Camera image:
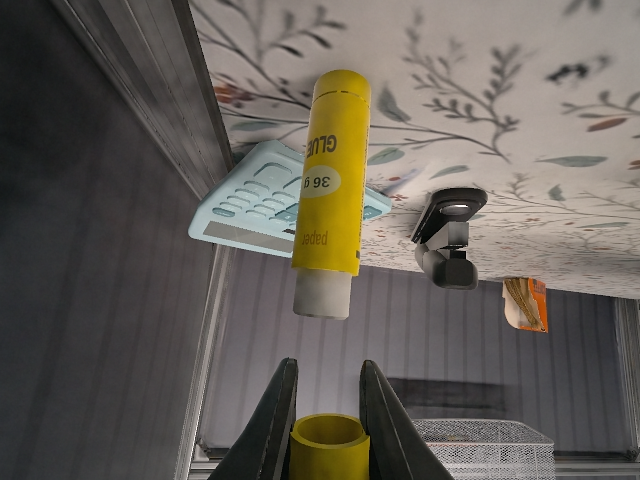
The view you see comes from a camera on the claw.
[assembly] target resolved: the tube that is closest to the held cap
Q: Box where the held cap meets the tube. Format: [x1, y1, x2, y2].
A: [210, 230, 460, 480]
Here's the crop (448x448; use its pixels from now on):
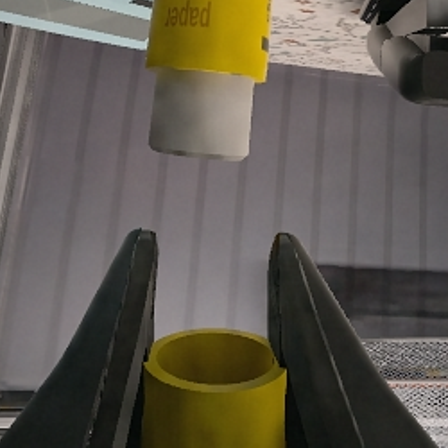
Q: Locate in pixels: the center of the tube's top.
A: (197, 154)
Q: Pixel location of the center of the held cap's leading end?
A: (215, 355)
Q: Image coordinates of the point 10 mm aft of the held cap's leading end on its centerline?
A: (215, 421)
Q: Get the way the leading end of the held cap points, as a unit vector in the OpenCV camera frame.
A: [0.00, -0.97, 0.25]
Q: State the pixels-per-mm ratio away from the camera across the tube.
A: 0.4
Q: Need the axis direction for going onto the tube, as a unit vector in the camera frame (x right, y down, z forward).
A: [0.10, -0.97, 0.20]
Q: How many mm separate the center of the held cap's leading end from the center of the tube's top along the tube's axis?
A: 34.2 mm
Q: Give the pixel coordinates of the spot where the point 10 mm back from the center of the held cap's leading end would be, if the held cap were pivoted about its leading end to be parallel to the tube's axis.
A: (209, 419)
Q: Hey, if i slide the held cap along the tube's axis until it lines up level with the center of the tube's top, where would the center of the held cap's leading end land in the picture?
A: (231, 158)
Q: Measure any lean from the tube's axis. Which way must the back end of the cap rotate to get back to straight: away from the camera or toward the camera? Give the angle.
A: Away from the camera, 2°
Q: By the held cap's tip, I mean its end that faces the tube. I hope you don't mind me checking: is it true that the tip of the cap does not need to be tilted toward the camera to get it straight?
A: No
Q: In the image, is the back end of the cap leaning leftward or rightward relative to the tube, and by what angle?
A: Rightward, 6°
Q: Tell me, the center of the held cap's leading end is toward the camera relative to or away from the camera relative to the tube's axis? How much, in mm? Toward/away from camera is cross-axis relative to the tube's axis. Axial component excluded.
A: Can't tell exactly from this view: probably between 15.0 mm toward and 2.0 mm away. A closer look or another angle would help.
